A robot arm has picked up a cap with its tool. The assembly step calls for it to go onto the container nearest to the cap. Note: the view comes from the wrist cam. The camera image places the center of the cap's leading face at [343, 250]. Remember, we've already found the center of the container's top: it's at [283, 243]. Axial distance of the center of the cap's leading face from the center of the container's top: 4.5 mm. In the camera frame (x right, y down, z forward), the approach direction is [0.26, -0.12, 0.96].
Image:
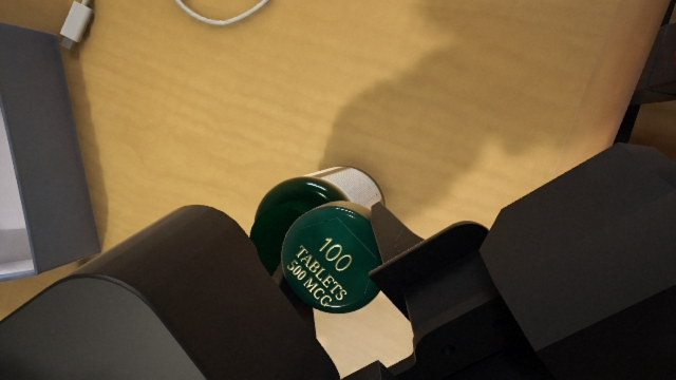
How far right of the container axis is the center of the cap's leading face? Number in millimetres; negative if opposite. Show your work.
Leading end at [343, 250], container at [283, 243]
Gap along the axis ≈ 4.5 mm
Pushed straight on, it lands at [346, 247]
Its miss has a component of 63.1 px right
Scale that way ≈ 2.34 px/mm
Offset = 63.1 / 2.34 = 27.0 mm
So: +27.0
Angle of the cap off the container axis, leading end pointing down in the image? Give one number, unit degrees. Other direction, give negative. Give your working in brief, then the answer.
Leading end at [343, 250]
10 mm back along its center line: [337, 256]
If it were straight, that would be at [336, 256]
The difference has a component of 0.1 px up in the image
At about 2.61 px/mm, that's 0.1 / 2.61 = 0.0 mm
Its tail end leans asin(0.0 / 10) = 0° that way
So: 0
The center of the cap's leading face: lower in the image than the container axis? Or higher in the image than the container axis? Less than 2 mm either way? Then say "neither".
neither
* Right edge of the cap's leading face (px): [393, 253]
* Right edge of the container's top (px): [319, 245]
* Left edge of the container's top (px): [248, 241]
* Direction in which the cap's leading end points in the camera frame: [0.24, -0.11, 0.96]
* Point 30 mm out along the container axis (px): [252, 262]
